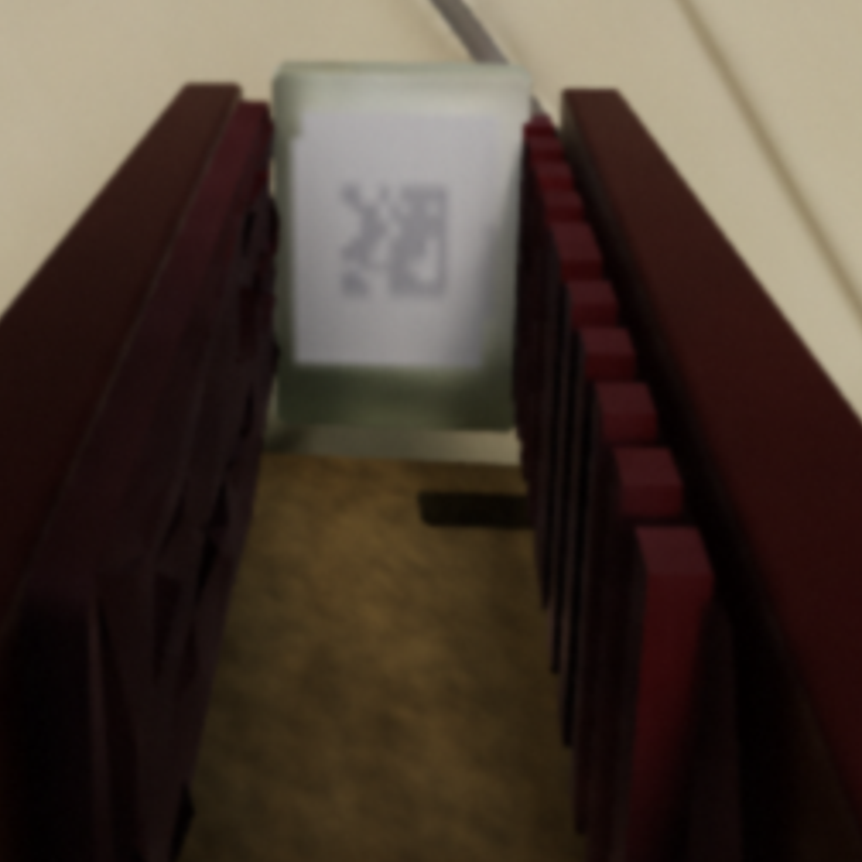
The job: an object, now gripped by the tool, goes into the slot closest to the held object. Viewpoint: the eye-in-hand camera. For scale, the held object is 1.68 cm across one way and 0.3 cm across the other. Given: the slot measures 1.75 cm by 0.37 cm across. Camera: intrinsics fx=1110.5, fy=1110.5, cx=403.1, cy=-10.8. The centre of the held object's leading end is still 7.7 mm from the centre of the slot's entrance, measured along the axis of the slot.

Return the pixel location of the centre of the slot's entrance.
(534, 512)

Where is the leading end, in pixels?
(396, 420)

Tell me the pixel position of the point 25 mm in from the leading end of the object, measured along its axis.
(403, 78)

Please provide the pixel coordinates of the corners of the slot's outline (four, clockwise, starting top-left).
(415, 490), (637, 499), (654, 534), (422, 526)

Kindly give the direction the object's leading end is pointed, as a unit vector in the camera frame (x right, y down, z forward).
[-0.02, 0.97, 0.22]

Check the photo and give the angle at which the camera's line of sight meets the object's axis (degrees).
55.8 deg

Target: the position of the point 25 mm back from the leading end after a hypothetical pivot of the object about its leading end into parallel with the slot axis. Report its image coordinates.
(455, 84)

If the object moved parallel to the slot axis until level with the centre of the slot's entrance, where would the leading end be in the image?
(380, 513)

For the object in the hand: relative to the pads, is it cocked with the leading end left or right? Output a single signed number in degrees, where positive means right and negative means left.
-0.2

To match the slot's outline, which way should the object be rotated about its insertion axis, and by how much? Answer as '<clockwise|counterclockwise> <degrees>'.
counterclockwise 9.0

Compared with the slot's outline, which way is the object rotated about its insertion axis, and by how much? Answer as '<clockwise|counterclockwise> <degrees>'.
clockwise 9.0

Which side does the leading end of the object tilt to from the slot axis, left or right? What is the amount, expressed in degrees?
Right, 7.8 deg

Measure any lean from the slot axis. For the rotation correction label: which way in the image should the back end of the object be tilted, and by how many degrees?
Right, 7.8°

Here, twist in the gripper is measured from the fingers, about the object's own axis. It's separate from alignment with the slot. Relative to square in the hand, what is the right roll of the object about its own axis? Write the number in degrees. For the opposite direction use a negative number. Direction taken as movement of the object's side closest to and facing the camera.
-1.0

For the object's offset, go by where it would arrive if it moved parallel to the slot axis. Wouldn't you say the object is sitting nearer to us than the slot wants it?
Yes

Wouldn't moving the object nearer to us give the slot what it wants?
No

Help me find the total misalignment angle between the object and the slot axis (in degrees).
7.8 deg
